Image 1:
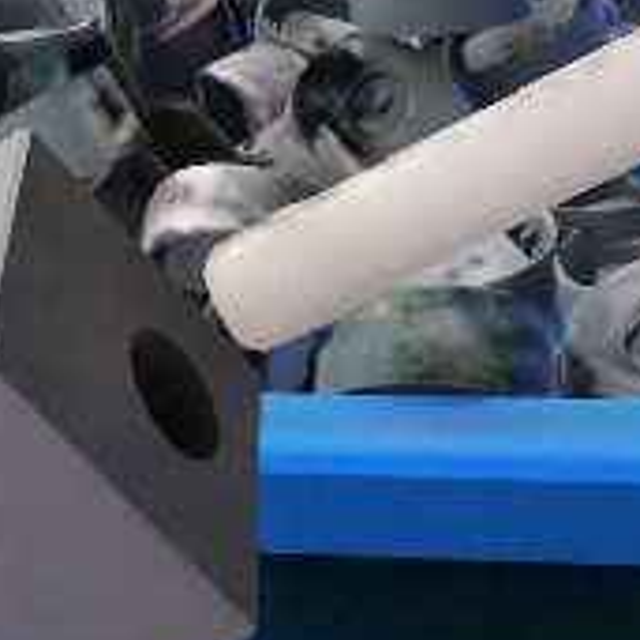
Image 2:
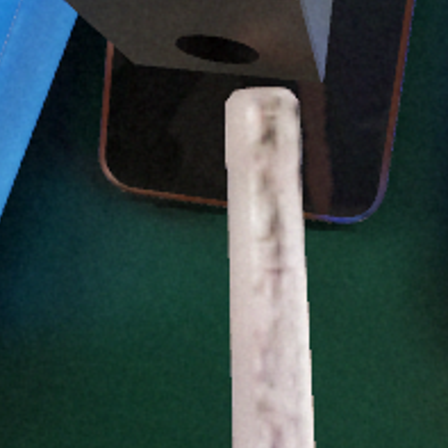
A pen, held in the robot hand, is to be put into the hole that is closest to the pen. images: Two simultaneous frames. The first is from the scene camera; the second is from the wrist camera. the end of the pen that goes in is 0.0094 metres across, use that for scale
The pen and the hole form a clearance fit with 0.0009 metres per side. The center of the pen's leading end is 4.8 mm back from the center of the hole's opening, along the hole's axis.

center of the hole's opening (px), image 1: x=175, y=394
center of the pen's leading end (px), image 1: x=224, y=306
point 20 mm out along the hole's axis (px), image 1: x=397, y=272
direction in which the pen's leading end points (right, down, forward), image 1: [-0.85, 0.46, 0.23]
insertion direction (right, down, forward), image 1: [-0.76, 0.49, 0.43]
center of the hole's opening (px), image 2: x=217, y=50
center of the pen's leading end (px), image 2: x=261, y=91
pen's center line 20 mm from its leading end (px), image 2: x=266, y=267
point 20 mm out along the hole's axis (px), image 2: x=187, y=213
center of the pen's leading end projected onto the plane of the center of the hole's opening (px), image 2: x=267, y=53
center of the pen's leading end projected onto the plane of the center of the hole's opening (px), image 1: x=175, y=334
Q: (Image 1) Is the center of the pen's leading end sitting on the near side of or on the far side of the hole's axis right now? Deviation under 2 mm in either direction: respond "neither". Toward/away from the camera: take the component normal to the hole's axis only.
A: far side
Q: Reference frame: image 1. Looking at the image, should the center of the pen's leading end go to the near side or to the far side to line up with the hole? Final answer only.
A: near side
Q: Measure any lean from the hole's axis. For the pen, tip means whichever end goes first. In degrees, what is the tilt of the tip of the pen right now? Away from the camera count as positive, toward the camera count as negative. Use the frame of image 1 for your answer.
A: -12°
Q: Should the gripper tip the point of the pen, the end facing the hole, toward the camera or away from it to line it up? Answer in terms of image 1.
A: Away from it
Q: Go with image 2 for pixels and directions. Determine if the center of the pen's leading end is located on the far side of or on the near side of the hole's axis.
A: near side
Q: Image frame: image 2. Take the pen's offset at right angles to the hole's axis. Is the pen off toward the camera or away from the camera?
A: toward the camera
